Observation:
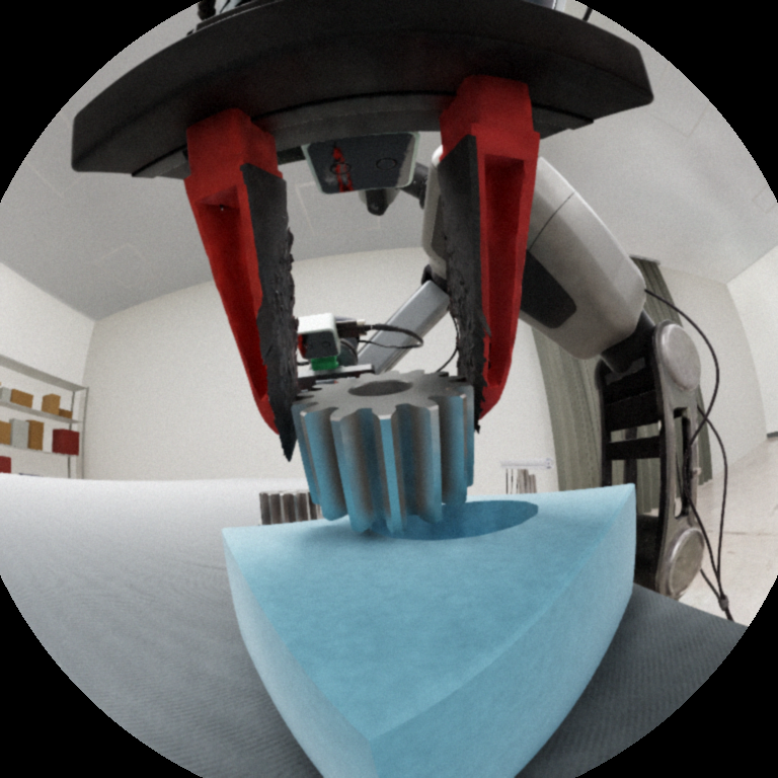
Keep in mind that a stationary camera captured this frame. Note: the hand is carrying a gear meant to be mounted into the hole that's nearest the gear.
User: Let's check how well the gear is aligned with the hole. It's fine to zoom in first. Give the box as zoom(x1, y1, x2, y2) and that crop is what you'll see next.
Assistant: zoom(180, 310, 620, 750)
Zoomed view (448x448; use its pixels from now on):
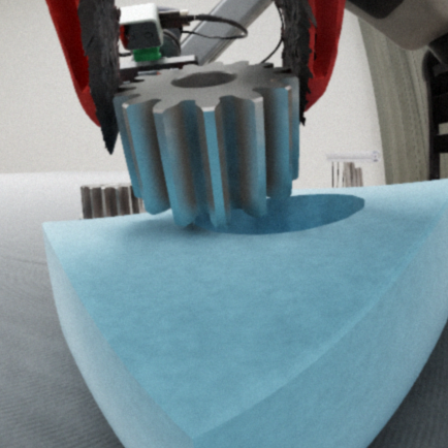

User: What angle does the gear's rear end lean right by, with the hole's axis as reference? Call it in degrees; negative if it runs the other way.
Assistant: 1

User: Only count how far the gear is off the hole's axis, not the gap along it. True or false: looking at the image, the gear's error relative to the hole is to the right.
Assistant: False

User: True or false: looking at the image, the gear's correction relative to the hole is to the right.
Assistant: True

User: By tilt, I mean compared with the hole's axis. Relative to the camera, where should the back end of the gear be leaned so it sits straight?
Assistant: Away from the camera

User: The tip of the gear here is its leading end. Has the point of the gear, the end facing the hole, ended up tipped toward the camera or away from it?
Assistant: Away from it
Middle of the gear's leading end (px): (215, 174)
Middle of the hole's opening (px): (279, 210)
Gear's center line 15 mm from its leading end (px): (209, 121)
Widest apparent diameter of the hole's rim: 172 px
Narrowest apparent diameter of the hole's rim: 36 px
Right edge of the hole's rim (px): (359, 196)
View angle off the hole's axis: 78°
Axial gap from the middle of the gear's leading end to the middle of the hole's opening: 11.0 mm
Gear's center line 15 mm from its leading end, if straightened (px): (210, 117)
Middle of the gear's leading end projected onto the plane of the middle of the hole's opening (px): (218, 216)
